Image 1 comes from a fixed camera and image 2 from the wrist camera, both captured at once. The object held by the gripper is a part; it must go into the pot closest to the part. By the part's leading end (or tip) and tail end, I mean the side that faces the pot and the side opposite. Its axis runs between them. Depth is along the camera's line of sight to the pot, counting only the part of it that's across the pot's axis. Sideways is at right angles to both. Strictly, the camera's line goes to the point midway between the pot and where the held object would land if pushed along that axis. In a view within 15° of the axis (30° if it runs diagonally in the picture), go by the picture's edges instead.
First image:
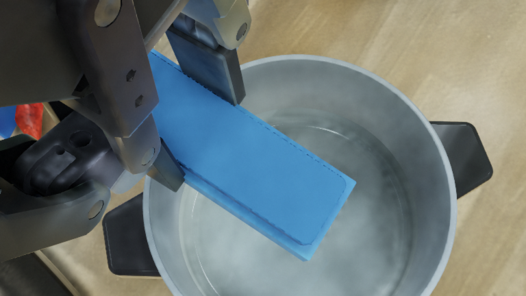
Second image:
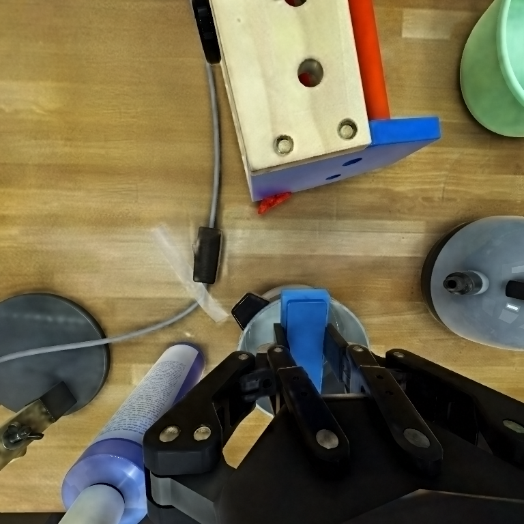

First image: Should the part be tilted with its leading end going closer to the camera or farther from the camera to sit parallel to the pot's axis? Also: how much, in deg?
Closer, 8°
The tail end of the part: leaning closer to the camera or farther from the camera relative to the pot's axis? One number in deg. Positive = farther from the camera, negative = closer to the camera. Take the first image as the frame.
-8
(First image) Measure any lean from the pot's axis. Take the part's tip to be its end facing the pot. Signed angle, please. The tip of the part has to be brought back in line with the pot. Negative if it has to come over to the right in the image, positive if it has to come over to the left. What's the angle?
-8°
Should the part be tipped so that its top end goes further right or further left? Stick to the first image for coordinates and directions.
left
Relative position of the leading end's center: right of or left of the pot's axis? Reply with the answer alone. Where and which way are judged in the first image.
Left
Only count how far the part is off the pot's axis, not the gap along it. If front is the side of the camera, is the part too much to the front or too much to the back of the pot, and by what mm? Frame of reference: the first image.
Too much to the back, 13.7 mm.
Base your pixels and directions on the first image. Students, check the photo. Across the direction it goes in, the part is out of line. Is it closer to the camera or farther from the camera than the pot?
Farther
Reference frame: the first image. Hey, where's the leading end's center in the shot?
[214, 148]
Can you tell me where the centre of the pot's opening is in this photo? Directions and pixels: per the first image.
[296, 191]
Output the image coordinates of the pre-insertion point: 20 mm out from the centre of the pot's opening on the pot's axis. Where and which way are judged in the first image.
[297, 176]
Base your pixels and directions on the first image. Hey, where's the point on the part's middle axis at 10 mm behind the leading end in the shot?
[214, 141]
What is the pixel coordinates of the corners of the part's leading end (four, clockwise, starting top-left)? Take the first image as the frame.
[129, 42], [349, 186], [303, 262], [75, 110]
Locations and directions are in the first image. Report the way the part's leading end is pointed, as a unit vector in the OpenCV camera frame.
[-0.11, 0.24, 0.96]
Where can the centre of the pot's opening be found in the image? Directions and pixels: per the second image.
[303, 361]
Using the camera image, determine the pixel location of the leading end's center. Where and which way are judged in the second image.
[300, 346]
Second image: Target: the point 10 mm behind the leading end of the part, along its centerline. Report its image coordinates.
[302, 355]
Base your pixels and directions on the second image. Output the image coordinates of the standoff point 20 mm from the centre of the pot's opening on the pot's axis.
[309, 374]
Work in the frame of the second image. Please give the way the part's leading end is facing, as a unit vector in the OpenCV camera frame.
[-0.02, -0.30, 0.95]
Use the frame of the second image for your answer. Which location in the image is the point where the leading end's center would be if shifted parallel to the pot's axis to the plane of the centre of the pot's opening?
[294, 330]
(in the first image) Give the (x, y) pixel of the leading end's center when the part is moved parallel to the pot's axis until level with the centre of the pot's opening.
[224, 173]
